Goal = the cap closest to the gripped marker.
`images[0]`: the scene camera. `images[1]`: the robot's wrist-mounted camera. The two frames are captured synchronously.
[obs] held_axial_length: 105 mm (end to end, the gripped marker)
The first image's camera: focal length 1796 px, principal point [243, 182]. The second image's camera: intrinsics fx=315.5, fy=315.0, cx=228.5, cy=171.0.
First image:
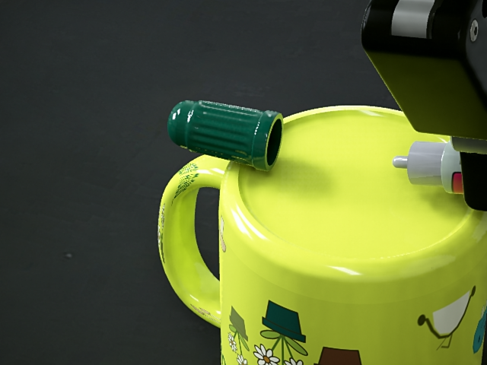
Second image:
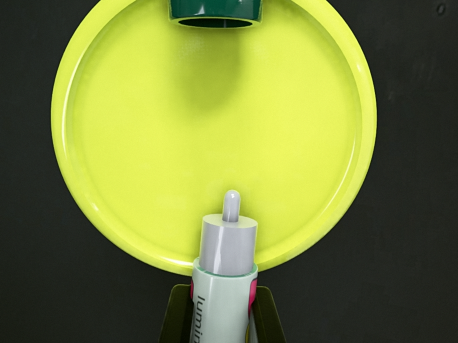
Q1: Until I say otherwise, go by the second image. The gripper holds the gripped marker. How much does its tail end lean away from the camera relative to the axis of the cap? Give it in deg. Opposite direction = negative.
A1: -14

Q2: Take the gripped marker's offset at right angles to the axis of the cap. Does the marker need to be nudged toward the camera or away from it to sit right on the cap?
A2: Toward it

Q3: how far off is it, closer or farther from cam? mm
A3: farther, 1.7 mm

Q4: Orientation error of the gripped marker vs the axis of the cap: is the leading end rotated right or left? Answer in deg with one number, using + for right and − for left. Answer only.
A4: 4
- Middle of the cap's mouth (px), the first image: [274, 142]
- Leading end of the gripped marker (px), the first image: [392, 161]
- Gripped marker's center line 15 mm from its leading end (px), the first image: [438, 164]
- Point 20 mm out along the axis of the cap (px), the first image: [336, 154]
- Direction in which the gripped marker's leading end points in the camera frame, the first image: [-0.89, -0.06, 0.45]
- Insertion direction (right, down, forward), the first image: [-0.94, -0.20, 0.26]
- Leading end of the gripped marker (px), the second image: [233, 189]
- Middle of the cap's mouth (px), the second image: [215, 23]
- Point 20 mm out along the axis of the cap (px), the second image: [215, 122]
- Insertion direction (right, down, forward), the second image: [0.02, -0.95, -0.32]
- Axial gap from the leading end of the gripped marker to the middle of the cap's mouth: 36.6 mm
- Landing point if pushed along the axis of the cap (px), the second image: [236, 24]
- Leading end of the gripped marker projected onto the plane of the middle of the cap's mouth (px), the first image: [278, 138]

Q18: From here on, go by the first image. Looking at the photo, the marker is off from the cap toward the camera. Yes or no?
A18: No

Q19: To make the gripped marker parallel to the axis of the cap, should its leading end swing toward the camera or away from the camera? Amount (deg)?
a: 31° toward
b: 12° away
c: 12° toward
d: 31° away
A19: c
